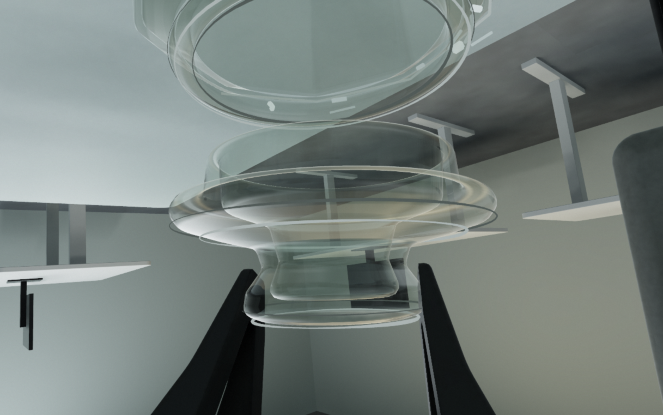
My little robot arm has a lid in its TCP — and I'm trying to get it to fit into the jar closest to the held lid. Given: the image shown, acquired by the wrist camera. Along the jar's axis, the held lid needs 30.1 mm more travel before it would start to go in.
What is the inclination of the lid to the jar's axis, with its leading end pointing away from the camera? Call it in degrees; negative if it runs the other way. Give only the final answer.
-1
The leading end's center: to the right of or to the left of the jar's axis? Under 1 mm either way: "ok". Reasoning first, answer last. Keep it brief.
Leading end at (330, 163), jar at (322, 73)
Gap along the axis ≈ 30.1 mm
Pushed straight in, it lands at (321, 76)
Its miss has a component of 0.9 px to the left
Scale that way ≈ 3.01 px/mm
Offset = 0.9 / 3.01 = 0.3 mm
Answer: ok
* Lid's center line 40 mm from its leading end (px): (334, 288)
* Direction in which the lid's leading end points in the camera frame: [-0.03, -0.99, 0.14]
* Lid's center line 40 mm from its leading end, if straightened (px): (343, 288)
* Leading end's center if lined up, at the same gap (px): (331, 161)
